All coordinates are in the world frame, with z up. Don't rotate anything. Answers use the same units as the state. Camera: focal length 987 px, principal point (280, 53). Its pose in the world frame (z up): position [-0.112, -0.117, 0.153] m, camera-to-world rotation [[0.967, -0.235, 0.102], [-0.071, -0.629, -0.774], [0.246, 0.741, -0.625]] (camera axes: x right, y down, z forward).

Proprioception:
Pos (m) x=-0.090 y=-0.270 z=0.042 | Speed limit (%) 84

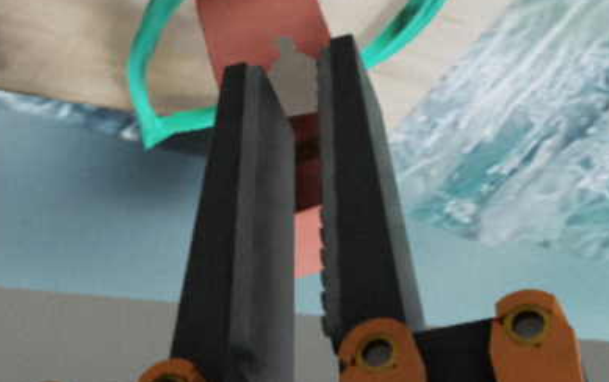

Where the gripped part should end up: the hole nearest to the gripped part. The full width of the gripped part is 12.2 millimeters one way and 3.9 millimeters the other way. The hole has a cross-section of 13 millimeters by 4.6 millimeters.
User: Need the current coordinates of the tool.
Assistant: x=-0.090 y=-0.270 z=0.042

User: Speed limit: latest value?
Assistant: 84%

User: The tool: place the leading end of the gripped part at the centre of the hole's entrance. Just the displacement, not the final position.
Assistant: x=0.000 y=-0.013 z=-0.002

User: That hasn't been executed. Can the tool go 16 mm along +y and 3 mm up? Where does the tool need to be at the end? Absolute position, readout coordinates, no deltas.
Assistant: x=-0.090 y=-0.254 z=0.045
